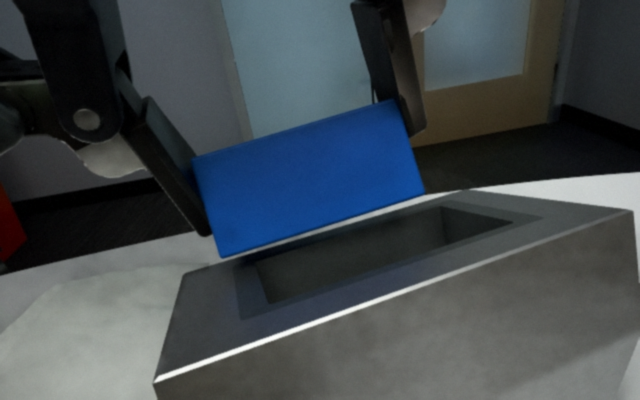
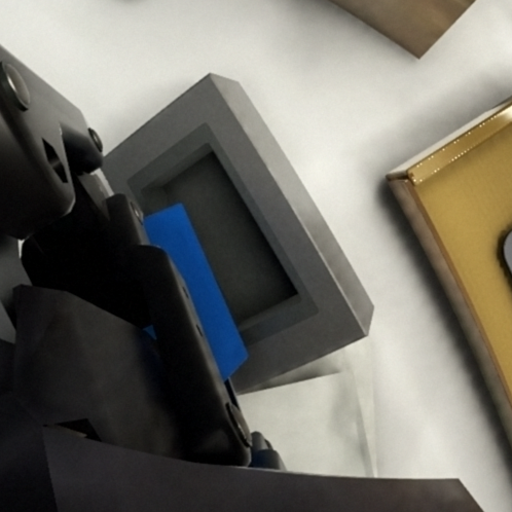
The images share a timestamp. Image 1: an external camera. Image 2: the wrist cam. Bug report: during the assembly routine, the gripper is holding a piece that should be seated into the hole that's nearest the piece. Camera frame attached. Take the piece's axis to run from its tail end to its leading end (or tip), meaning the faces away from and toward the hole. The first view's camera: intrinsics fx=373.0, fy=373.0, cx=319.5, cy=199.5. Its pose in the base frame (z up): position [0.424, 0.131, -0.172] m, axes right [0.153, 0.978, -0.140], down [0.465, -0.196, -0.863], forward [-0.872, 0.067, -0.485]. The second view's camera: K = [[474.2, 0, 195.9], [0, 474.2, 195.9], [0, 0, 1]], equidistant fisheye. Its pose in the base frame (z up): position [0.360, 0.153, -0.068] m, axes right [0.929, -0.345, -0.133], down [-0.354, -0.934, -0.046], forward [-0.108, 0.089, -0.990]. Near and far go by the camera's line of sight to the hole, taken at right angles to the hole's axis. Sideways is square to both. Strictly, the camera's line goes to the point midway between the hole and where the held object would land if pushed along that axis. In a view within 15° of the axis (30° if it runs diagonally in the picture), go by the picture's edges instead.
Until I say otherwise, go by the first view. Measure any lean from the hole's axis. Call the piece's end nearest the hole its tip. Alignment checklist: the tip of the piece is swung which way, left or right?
right
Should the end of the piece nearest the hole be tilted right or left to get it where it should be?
left
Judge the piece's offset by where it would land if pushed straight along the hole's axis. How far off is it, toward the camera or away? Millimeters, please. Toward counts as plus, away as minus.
-14.5 mm
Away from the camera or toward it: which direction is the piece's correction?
Toward the camera.
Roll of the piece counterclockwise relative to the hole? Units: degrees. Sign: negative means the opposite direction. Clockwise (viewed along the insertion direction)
-9.9
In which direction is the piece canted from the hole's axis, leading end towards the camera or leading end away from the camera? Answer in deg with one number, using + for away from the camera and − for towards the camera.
-9.6
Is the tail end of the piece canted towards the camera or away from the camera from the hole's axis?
Away
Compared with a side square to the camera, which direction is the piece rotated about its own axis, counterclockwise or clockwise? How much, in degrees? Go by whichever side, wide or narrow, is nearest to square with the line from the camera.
Counterclockwise, 2.6 degrees
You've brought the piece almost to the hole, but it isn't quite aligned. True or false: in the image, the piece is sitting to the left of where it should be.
True
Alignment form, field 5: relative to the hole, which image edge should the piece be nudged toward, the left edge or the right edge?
Right edge
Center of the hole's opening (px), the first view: (373, 244)
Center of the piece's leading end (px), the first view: (322, 224)
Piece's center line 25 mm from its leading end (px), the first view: (298, 147)
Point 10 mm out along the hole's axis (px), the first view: (366, 208)
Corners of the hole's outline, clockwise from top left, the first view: (253, 262), (439, 205), (515, 222), (268, 305)
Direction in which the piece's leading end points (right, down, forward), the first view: [0.30, 0.95, 0.00]
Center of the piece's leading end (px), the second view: (186, 289)
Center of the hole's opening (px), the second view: (217, 243)
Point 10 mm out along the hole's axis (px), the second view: (206, 249)
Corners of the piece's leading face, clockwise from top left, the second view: (126, 225), (182, 201), (250, 356), (189, 364)
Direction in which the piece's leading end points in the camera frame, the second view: [0.53, -0.23, 0.81]
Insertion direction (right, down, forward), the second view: [0.42, -0.11, 0.90]
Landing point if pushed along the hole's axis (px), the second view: (192, 286)
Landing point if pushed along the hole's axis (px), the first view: (325, 239)
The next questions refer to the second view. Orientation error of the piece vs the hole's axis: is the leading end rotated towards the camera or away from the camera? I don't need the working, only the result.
Towards
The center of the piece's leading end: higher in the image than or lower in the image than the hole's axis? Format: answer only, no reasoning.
Lower
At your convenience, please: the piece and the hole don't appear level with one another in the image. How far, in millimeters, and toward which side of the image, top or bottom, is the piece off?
Toward the bottom, 8.3 mm
